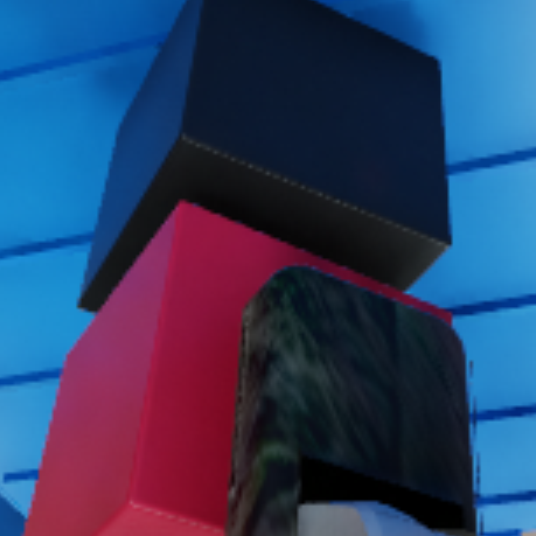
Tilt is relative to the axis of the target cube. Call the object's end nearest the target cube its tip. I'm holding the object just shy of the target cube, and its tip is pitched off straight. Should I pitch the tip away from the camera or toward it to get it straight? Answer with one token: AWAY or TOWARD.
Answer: AWAY
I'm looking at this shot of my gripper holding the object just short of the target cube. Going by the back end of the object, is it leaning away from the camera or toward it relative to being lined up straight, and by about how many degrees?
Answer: Away from the camera, 2°
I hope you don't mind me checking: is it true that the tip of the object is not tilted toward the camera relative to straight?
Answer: No
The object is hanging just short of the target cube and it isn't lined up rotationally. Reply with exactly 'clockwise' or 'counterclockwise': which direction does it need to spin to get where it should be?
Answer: counterclockwise
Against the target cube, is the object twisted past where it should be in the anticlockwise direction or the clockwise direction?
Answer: clockwise
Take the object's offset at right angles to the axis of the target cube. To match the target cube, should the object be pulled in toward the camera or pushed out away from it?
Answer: Pulled in
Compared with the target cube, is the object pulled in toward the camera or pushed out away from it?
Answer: Pushed out
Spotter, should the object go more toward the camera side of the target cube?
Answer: Yes
